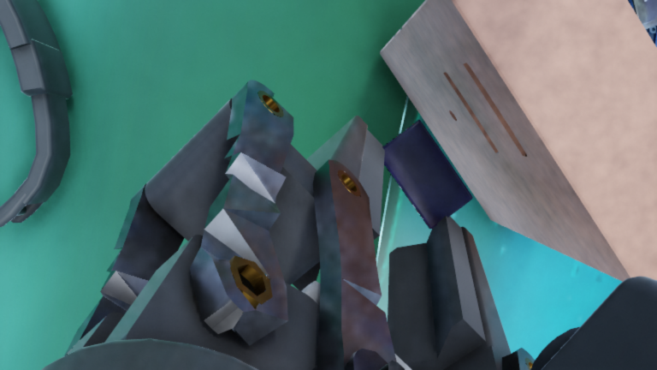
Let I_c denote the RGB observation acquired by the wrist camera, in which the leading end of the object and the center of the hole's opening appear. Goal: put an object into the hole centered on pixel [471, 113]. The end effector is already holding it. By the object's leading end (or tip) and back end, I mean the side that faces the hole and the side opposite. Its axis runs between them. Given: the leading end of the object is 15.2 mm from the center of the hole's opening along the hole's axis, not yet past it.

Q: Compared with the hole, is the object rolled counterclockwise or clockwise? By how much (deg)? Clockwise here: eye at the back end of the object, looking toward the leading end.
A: clockwise, 5°

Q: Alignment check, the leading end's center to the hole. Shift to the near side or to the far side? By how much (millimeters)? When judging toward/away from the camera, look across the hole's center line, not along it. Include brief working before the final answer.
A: Leading end at (446, 159), hole at (471, 113)
Gap along the axis ≈ 15.2 mm
Pushed straight in, it lands at (491, 128)
Its miss has a component of 7.0 px to the near side
Scale that way ≈ 0.87 px/mm
Offset = 7.0 / 0.87 = 8.0 mm
=> far side, 8.0 mm
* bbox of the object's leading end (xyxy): [419, 119, 473, 197]
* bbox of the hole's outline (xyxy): [443, 72, 499, 153]
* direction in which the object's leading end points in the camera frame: [0.81, -0.59, -0.01]
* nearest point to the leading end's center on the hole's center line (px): (429, 142)
